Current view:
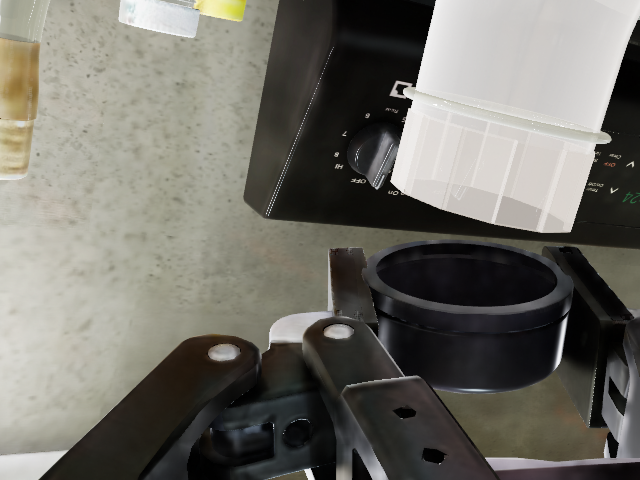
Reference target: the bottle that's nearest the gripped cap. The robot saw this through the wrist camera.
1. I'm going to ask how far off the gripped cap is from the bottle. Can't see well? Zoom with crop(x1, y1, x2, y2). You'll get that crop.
crop(250, 60, 640, 450)
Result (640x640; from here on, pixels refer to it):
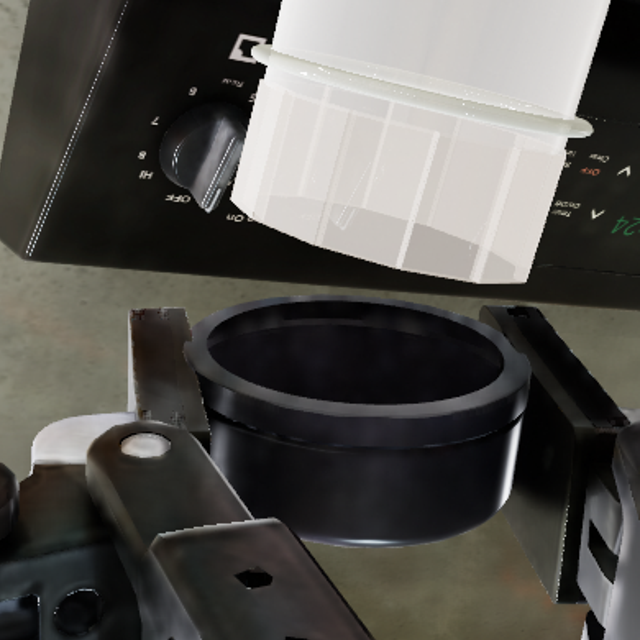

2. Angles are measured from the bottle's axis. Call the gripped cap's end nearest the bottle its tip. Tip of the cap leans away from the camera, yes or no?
No

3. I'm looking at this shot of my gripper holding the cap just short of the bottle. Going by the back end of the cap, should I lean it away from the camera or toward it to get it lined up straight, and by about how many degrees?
Toward the camera, 6°

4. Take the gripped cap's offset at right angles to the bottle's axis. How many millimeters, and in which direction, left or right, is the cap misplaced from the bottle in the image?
0.7 mm, right

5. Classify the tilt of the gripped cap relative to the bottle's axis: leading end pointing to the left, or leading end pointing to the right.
Left

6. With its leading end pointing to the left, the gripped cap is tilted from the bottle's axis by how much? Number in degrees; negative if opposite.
11

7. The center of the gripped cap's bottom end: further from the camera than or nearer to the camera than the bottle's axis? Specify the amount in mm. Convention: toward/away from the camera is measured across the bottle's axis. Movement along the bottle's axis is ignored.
0.5 mm further

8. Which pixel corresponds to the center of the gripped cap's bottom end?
(353, 346)

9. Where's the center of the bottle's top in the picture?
(378, 234)

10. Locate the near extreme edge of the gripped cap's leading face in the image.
(338, 414)

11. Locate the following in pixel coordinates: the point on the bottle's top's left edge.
(233, 196)

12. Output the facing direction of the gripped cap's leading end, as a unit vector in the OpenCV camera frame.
[0.00, -0.95, -0.32]

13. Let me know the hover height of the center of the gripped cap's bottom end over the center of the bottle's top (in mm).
14.1

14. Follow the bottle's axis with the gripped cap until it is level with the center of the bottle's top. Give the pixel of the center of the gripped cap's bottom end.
(384, 235)

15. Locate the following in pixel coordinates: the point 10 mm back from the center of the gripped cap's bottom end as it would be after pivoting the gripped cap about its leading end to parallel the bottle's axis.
(331, 421)
